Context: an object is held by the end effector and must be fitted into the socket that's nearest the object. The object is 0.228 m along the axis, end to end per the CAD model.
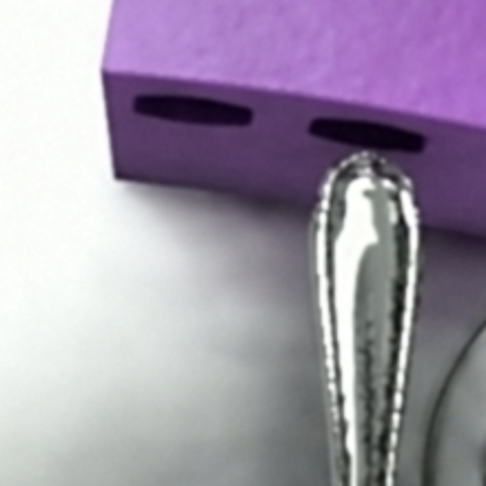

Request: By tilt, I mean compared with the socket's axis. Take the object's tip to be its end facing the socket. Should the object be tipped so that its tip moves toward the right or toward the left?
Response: Its tip should move toward the right.
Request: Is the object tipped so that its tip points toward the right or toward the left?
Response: Its tip points toward the left.
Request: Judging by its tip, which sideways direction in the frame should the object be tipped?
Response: Right
